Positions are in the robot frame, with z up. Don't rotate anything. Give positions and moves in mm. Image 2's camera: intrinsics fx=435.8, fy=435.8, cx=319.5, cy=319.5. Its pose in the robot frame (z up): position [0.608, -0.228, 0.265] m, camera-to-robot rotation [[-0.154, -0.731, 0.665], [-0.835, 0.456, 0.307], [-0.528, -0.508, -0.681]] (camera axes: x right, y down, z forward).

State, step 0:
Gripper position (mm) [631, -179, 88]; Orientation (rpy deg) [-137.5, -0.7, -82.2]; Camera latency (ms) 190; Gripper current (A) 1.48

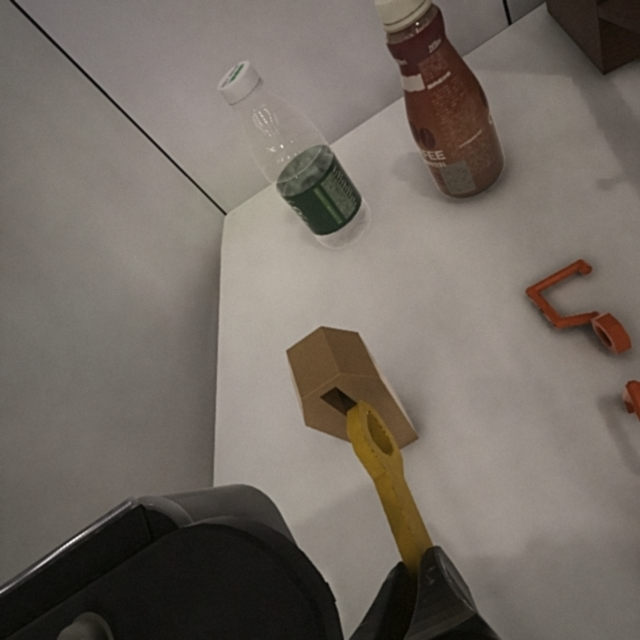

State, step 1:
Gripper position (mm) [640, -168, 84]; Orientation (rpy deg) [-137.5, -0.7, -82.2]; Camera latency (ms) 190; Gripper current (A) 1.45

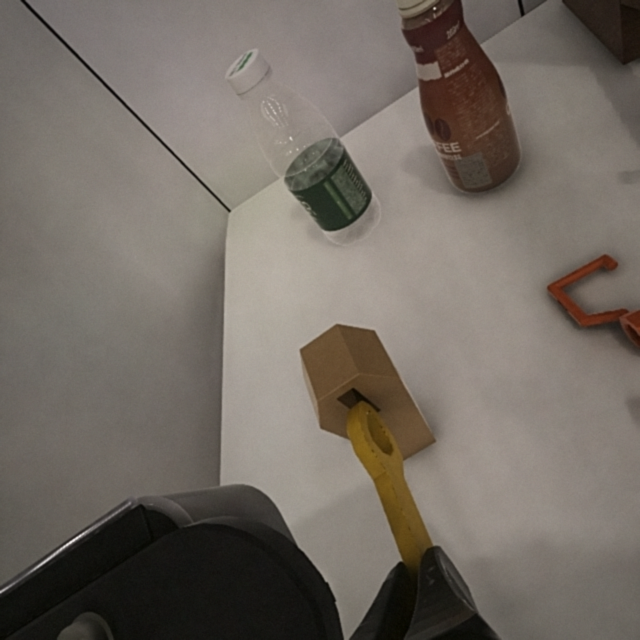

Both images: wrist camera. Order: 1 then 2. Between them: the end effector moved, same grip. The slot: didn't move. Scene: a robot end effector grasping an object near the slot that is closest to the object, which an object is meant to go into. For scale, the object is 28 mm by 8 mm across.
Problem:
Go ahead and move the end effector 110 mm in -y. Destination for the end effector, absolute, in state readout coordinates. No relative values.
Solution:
[640, -278, 84]
